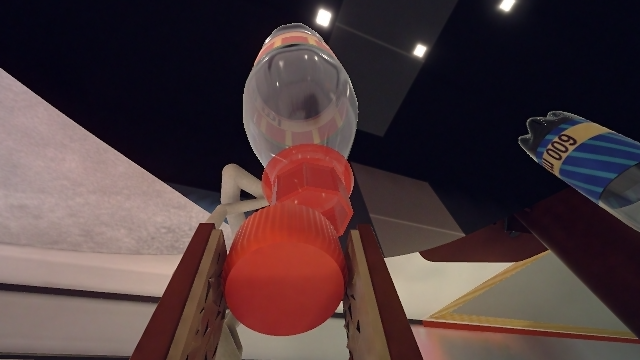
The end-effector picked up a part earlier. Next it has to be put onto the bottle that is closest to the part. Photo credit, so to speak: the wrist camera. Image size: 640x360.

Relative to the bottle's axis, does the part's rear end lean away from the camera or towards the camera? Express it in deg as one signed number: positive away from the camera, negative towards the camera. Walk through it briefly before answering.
Leading end at (286, 251)
10 mm back along its center line: (286, 274)
If it were straight, that would be at (286, 282)
The difference has a component of 6.6 px towards the camera
At about 2.28 px/mm, that's 6.6 / 2.28 = 2.9 mm
Its rear end leans asin(2.9 / 10) = 17° that way, so its leading end points away from the camera
Answer: -17
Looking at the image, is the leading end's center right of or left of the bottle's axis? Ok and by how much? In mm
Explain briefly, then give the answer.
Leading end at (286, 251), bottle at (311, 218)
Gap along the axis ≈ 6.6 mm
Pushed straight on, it lands at (286, 233)
Its miss has a component of 25.5 px left
Scale that way ≈ 3.32 px/mm
Offset = 25.5 / 3.32 = 7.7 mm
Answer: 7.7 mm left
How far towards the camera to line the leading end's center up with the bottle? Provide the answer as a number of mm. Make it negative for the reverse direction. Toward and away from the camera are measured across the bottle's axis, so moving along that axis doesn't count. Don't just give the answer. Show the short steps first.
Leading end at (286, 251), bottle at (311, 218)
Gap along the axis ≈ 6.6 mm
Pushed straight on, it lands at (286, 233)
Its miss has a component of 13.2 px away from the camera
Scale that way ≈ 2.3 px/mm
Offset = 13.2 / 2.3 = 5.7 mm
Answer: 5.7
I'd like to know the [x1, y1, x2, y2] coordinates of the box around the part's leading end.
[232, 203, 338, 293]
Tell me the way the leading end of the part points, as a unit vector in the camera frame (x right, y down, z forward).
[-0.11, -0.33, 0.94]
